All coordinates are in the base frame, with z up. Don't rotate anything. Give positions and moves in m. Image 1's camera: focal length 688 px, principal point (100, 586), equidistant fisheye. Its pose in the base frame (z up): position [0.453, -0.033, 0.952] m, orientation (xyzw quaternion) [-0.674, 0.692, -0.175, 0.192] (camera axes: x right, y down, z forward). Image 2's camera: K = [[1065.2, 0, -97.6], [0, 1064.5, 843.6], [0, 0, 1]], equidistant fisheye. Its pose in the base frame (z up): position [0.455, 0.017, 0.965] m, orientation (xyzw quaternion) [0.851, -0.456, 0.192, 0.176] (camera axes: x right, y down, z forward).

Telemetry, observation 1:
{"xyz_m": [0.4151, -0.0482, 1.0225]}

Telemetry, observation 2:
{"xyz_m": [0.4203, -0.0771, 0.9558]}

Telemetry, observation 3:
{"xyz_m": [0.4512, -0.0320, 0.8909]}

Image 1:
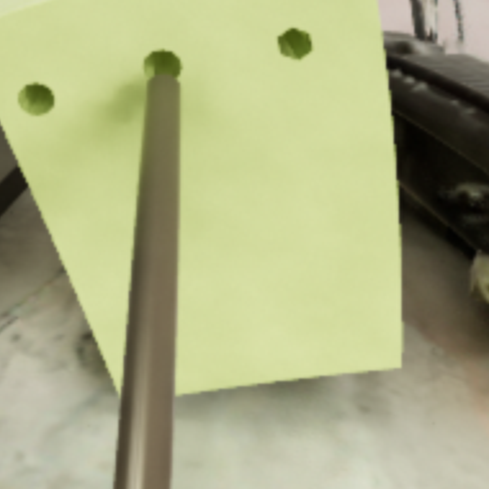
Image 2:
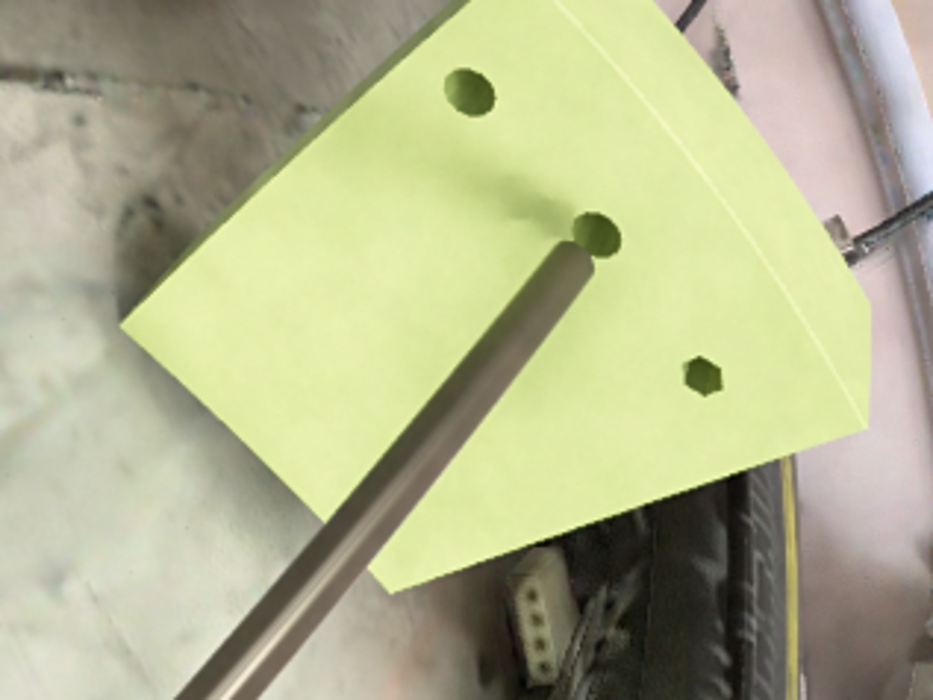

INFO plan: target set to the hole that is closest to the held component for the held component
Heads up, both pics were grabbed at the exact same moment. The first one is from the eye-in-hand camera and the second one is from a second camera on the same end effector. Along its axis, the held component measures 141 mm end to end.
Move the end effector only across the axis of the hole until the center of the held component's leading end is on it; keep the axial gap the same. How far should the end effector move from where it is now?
[0.0000, 0.0002, 0.0021]

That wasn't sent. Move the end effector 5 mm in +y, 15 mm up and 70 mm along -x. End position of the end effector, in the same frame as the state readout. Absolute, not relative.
[0.3812, -0.0270, 0.9059]

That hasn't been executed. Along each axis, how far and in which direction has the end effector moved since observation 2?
[0.0309, 0.0451, -0.0649]
